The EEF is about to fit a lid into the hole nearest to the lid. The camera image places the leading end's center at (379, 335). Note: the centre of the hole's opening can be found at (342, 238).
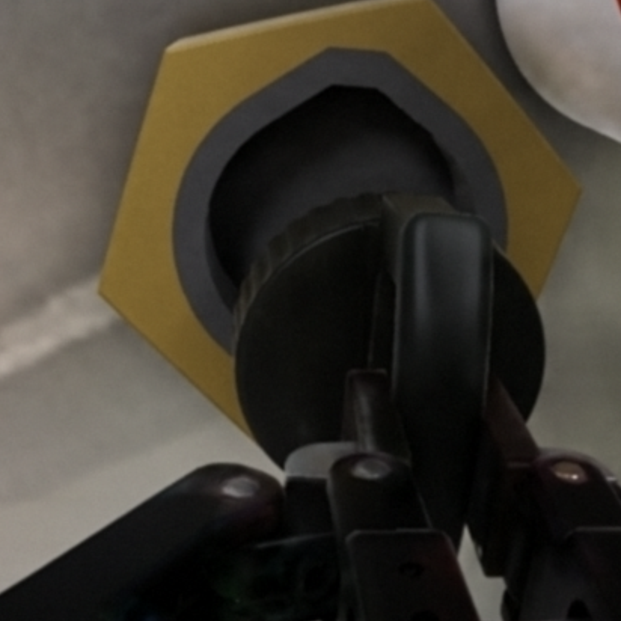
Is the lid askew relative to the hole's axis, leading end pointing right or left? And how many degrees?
0°
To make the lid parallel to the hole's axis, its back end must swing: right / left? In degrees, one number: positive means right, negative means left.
0
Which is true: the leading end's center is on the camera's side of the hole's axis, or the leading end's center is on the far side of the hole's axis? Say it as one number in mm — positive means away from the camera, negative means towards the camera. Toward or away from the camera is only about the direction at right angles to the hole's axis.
17.2
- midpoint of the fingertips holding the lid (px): (416, 418)
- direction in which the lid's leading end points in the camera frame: [-0.09, -0.37, 0.93]
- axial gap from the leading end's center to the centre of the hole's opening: 27.2 mm
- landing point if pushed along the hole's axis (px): (365, 297)
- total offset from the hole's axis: 17.2 mm
